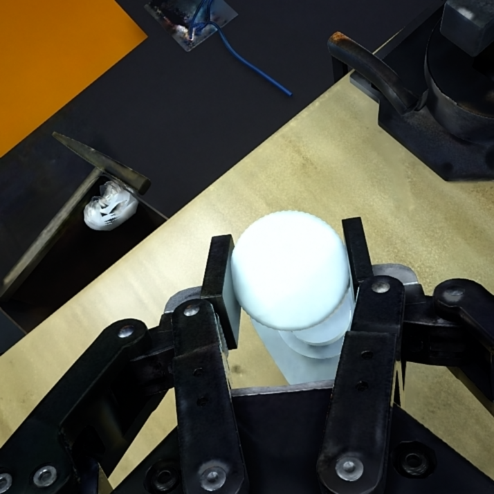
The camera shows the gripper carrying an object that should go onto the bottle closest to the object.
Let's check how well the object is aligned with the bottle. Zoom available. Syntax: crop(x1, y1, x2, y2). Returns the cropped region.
crop(200, 200, 400, 400)
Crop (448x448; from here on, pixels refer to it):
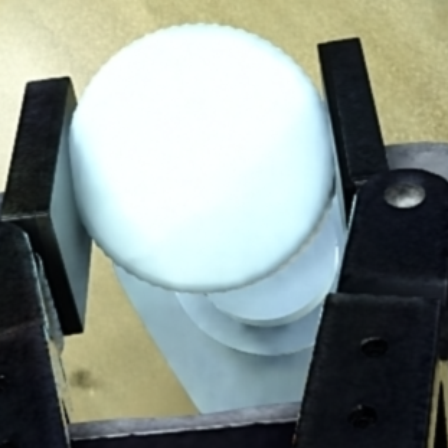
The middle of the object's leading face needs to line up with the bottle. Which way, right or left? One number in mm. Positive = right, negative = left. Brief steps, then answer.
Bottom at (212, 164), bottle at (259, 243)
Gap along the axis ≈ 33.2 mm
Pushed straight on, it lands at (234, 206)
Its miss has a component of 23.9 px left
Scale that way ≈ 5.34 px/mm
Offset = 23.9 / 5.34 = 4.5 mm
Answer: 4.5
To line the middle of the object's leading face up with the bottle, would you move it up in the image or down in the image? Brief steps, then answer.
Bottom at (212, 164), bottle at (259, 243)
Gap along the axis ≈ 33.2 mm
Pushed straight on, it lands at (234, 206)
Its miss has a component of 38.7 px up in the image
Scale that way ≈ 5.25 px/mm
Offset = 38.7 / 5.25 = 7.4 mm
Answer: down
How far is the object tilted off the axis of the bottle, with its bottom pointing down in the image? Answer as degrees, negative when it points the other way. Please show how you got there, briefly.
Bottom at (212, 164)
20 mm back along its center line: (196, 156)
If it were straight, that would be at (194, 131)
The difference has a component of 24.5 px down in the image
At about 6.58 px/mm, that's 24.5 / 6.58 = 3.7 mm
Its rear end leans asin(3.7 / 20) = 11° that way, so its bottom points up in the image
Answer: -11
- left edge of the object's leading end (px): (90, 170)
